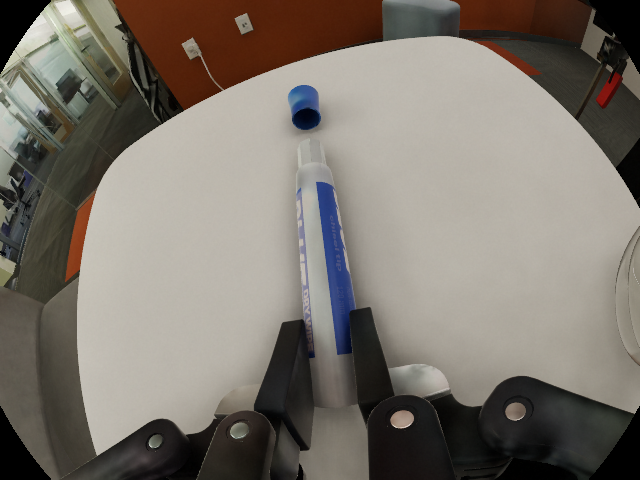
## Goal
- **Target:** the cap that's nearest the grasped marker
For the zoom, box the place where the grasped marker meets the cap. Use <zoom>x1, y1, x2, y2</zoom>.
<zoom>240, 70, 390, 220</zoom>
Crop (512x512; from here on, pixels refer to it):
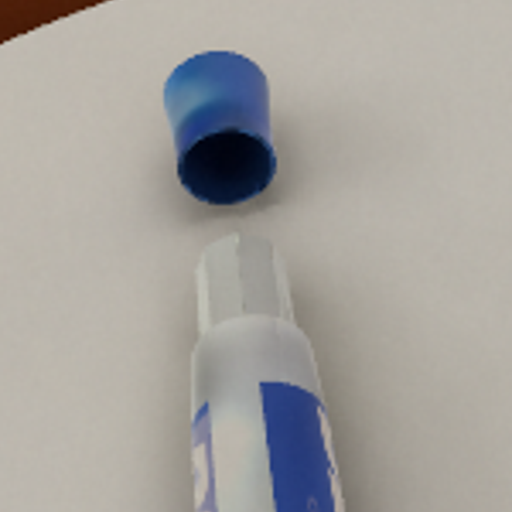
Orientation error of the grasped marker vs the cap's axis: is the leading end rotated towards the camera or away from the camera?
away
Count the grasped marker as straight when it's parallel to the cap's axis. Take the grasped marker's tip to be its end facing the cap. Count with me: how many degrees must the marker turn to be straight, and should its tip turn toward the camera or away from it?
2.1 degrees, toward the camera.
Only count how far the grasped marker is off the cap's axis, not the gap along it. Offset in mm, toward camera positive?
-4 mm
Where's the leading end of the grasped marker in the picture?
[240, 266]
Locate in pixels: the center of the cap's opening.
[227, 167]
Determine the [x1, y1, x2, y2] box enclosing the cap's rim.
[182, 130, 271, 201]
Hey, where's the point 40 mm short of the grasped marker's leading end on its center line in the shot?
[266, 488]
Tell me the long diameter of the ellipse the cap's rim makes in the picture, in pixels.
90 px
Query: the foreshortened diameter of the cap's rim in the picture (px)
69 px
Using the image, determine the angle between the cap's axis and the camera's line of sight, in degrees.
35.9 deg
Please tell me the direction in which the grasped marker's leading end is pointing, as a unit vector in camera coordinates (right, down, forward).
[-0.10, -0.88, 0.47]
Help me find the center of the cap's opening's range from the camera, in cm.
13.9 cm
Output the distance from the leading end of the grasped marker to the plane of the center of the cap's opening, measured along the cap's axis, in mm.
20 mm
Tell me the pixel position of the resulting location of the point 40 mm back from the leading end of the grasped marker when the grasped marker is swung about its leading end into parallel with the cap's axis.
[273, 494]
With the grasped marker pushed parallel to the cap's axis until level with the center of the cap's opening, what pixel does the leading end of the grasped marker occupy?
[228, 186]
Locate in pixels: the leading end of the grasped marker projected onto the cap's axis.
[238, 246]
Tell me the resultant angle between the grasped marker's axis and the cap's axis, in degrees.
2.4 deg
